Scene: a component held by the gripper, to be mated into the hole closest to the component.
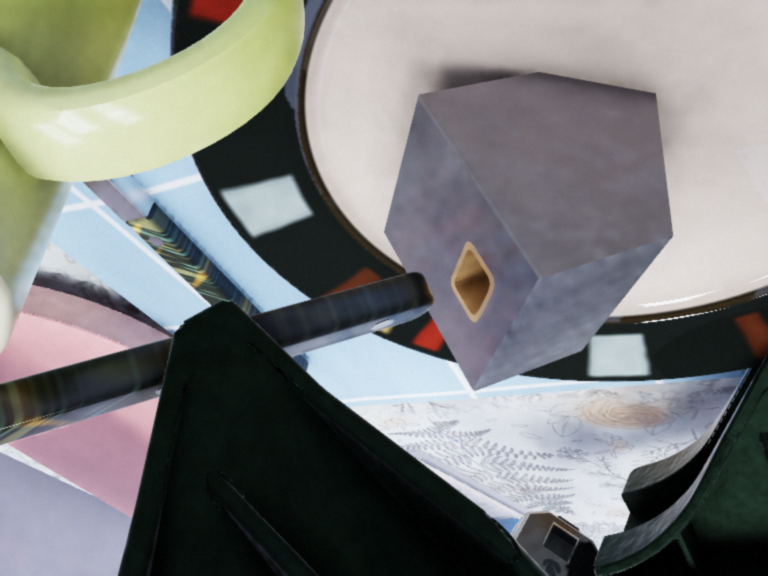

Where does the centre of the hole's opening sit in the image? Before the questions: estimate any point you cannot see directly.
(471, 283)
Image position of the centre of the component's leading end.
(426, 292)
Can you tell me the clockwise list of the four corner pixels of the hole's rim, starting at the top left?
(468, 246), (492, 283), (474, 319), (453, 283)
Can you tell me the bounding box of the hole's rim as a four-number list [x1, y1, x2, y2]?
[453, 246, 492, 319]
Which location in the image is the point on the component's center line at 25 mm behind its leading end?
(325, 321)
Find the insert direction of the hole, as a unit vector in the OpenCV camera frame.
[0.89, -0.27, 0.36]
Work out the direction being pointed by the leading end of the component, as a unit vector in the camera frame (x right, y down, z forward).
[0.88, -0.24, 0.41]
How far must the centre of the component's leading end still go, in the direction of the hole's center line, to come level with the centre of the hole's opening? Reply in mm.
9.4 mm
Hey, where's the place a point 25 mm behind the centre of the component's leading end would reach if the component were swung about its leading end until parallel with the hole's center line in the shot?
(324, 323)
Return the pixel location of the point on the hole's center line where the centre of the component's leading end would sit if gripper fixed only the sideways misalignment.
(435, 294)
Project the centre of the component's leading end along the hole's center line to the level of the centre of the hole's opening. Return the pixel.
(461, 281)
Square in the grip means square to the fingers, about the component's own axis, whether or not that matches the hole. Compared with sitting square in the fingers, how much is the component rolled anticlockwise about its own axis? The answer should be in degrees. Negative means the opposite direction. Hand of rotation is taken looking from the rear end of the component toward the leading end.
-12.8
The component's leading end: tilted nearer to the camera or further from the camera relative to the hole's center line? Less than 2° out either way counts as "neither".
further
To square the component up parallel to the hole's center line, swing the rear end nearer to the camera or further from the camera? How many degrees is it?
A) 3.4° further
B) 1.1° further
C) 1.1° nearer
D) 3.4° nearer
A
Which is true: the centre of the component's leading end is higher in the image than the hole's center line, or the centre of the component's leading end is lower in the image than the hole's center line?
higher
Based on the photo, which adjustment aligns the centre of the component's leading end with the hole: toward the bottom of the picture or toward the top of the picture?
down
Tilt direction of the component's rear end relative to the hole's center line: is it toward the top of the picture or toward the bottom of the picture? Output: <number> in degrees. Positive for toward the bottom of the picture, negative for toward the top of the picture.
-0.9
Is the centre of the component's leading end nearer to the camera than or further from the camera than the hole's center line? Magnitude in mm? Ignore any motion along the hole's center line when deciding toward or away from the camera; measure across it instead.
4.5 mm further
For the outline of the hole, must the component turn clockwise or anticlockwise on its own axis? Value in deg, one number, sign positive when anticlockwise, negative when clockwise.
+12.5
